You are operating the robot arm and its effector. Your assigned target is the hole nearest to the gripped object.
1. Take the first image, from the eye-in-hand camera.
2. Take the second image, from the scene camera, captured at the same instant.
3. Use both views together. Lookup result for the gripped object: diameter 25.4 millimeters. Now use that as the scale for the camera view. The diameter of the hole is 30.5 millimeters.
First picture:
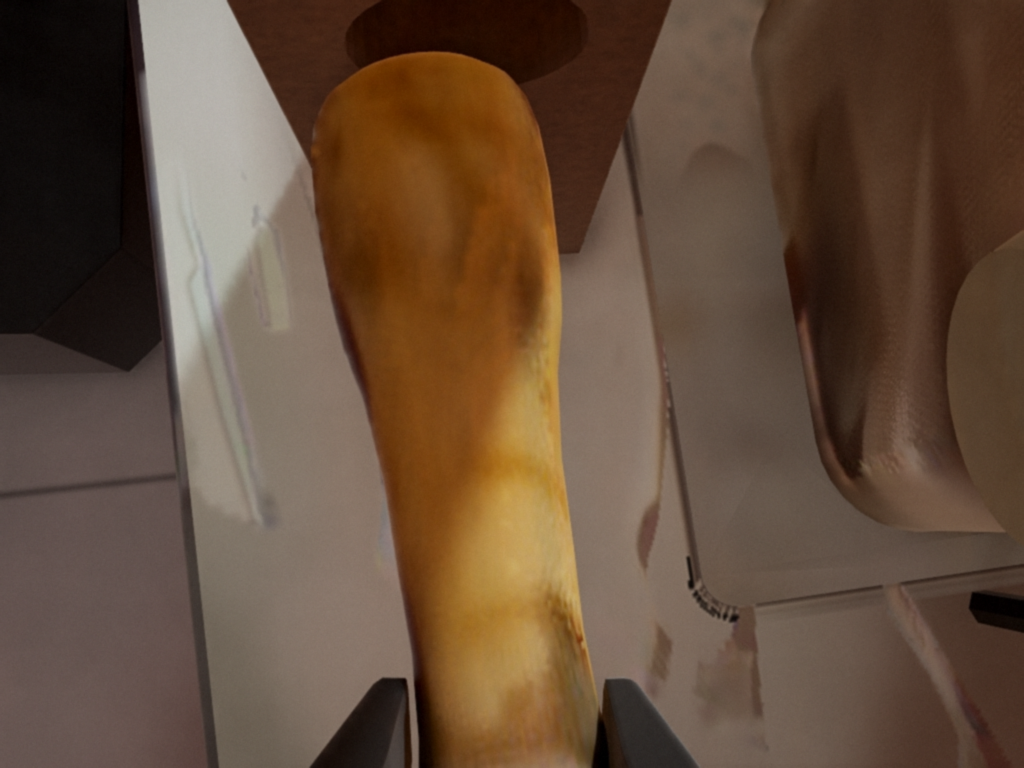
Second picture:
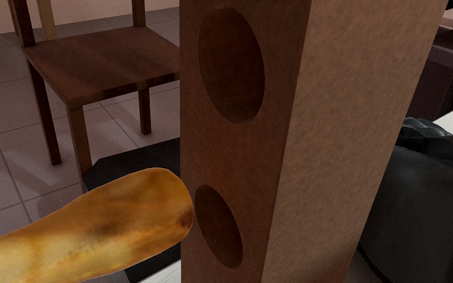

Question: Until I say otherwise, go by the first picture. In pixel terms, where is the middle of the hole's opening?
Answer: (468, 42)
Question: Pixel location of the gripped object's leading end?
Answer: (416, 75)
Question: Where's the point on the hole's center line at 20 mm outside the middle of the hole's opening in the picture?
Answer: (478, 198)
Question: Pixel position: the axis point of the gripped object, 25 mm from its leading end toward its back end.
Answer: (447, 294)
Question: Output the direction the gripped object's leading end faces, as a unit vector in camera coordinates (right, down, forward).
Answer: [-0.15, -0.98, 0.14]
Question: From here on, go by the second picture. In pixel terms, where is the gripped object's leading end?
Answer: (182, 196)
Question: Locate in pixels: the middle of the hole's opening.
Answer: (216, 226)
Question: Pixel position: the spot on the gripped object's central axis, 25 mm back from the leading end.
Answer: (109, 228)
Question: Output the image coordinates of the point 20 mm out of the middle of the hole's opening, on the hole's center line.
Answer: (163, 250)
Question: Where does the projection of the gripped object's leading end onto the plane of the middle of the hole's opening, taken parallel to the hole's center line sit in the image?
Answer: (208, 186)
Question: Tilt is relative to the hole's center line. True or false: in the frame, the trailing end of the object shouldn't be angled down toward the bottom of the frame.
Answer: True
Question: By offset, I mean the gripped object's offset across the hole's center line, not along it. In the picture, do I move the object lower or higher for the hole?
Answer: Move it lower in the picture.
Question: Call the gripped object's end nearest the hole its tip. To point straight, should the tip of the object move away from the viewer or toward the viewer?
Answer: toward
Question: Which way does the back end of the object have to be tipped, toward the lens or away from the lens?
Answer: Away from the lens
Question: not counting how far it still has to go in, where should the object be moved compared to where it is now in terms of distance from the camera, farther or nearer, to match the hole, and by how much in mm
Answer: farther, 6.3 mm
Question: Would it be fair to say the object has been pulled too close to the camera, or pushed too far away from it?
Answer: pulled
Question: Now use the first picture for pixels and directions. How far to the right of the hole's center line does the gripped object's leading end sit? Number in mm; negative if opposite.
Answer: -6.3
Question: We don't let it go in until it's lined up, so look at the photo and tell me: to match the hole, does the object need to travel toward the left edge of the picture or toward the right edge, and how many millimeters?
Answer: Toward the right edge, 6.3 mm
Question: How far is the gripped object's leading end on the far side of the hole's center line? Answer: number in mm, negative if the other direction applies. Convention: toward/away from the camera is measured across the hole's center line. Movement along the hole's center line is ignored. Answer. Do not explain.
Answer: -13.4
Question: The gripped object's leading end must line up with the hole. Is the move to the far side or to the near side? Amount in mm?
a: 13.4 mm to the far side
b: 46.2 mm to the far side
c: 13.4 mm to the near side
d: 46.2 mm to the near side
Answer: a
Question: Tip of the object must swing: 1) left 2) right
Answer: 2
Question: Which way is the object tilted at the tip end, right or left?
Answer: Left
